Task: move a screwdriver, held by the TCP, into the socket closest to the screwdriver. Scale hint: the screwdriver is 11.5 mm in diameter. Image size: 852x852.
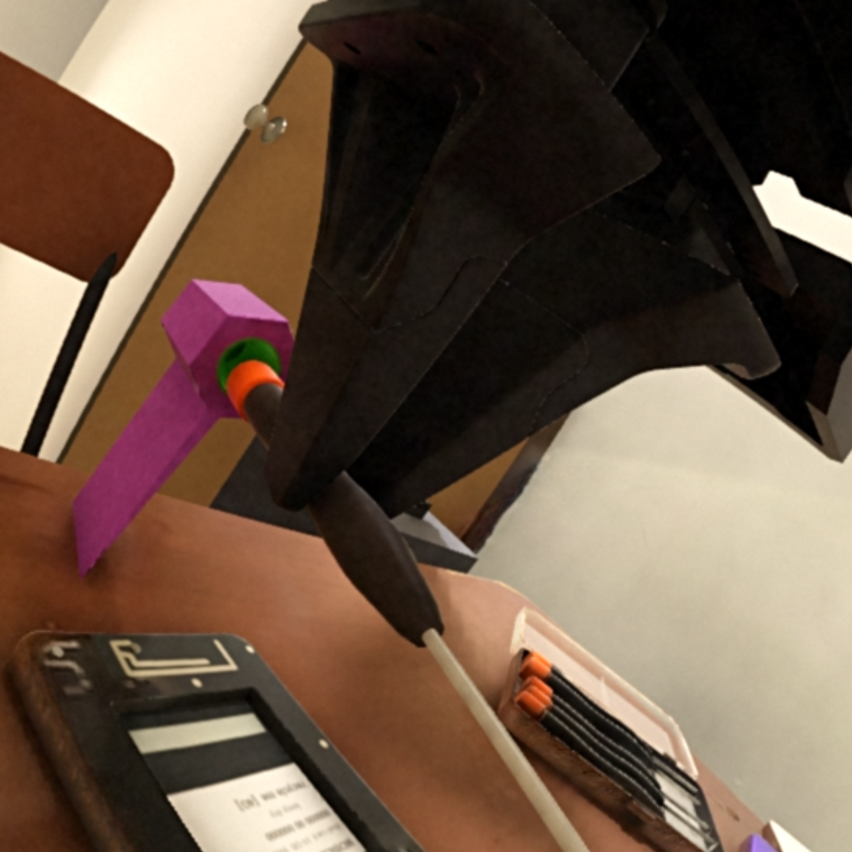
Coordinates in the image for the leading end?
(249, 382)

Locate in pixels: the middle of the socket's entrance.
(249, 370)

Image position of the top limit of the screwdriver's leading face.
(250, 358)

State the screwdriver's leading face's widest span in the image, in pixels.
50 px

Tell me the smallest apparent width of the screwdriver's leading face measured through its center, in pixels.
44 px

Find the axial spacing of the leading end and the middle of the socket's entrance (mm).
0.4 mm

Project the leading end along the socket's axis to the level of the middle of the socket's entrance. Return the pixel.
(248, 381)

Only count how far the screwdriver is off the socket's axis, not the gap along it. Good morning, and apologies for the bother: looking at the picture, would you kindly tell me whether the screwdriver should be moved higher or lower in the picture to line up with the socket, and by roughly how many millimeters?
Higher, by 2.9 mm

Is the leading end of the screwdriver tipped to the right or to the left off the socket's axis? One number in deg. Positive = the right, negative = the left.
1

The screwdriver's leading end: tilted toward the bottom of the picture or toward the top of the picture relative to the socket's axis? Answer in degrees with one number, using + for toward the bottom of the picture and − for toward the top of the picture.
-1

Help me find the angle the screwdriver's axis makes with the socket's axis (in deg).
2°

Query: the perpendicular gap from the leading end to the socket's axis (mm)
2.9 mm
